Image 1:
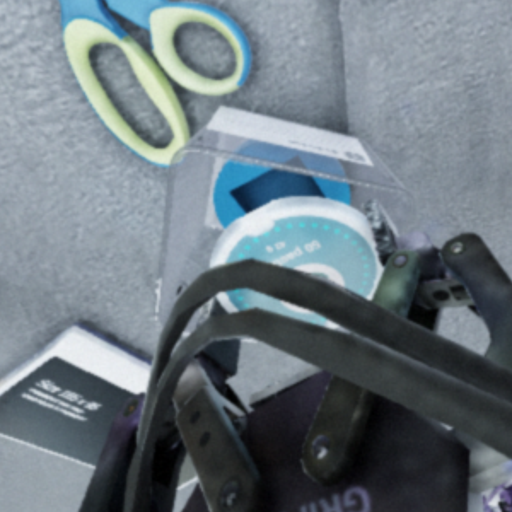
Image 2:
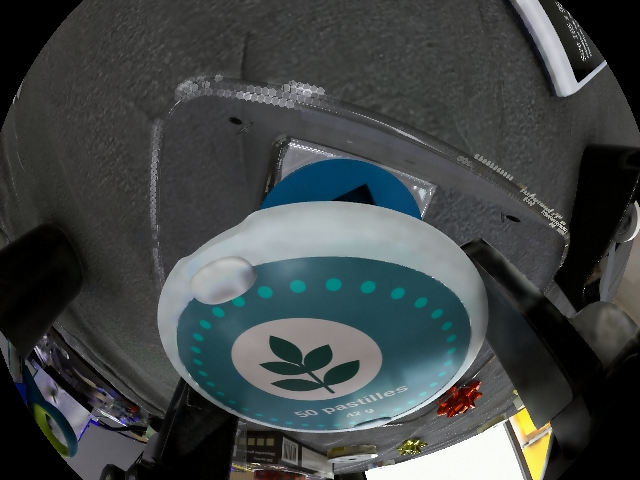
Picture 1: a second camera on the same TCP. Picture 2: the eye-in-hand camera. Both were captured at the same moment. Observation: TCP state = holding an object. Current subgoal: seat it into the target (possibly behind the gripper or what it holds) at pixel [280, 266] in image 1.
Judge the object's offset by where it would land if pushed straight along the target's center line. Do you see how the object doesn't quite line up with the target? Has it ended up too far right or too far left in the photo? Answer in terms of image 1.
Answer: It's ended up too far right.
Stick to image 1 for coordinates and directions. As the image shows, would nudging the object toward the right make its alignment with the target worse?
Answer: Yes
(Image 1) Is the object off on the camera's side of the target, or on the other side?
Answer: the other side
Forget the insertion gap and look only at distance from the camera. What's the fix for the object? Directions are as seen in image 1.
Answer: Move it toward the camera.
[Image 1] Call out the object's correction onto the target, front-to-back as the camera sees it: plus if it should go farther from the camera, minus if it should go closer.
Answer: -1 mm
